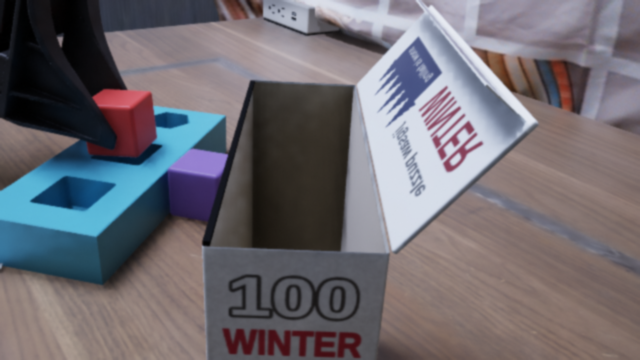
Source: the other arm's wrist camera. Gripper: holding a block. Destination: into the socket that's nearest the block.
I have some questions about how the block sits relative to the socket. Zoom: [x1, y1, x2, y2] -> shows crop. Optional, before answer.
[60, 40, 220, 200]
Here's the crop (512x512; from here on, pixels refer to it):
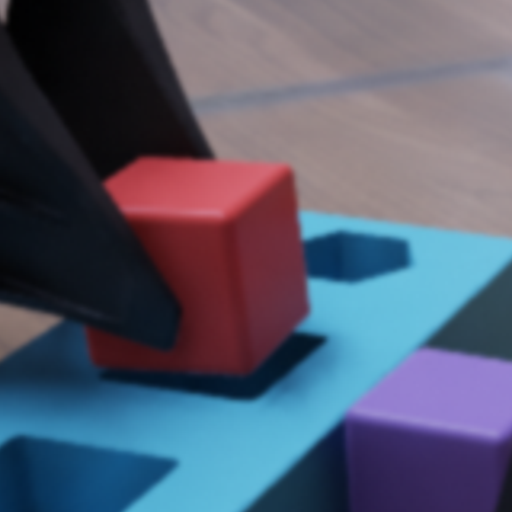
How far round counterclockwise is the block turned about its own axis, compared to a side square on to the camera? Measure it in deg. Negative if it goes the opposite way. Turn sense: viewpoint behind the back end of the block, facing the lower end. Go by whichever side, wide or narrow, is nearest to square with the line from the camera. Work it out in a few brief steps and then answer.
Across its lower end, its midline runs from (127, 338) to (283, 346)
Square to the camera, that would run from (119, 352) to (288, 332)
So it's rolled about 27° clockwise
Final answer: -27
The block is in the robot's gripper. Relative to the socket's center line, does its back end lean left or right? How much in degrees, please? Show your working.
Lower end at (205, 342)
30 mm back along its center line: (188, 228)
If it were straight, that would be at (193, 229)
The difference has a component of 5.6 px left
At about 4.32 px/mm, that's 5.6 / 4.32 = 1.3 mm
Its back end leans asin(1.3 / 30) = 2° that way, so its lower end points right
Final answer: 2° left
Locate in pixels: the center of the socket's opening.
(216, 357)
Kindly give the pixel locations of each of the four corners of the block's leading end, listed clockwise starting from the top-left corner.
(89, 370), (163, 308), (313, 316), (250, 379)
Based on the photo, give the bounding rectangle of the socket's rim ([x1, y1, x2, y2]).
[93, 315, 331, 403]
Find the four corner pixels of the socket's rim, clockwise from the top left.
(93, 378), (182, 315), (331, 336), (253, 403)
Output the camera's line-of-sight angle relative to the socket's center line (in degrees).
66
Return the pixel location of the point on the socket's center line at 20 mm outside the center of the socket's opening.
(209, 282)
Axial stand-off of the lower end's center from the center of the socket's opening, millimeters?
3.8 mm
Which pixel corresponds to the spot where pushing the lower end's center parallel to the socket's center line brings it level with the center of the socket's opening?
(206, 356)
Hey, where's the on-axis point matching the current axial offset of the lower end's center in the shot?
(214, 343)
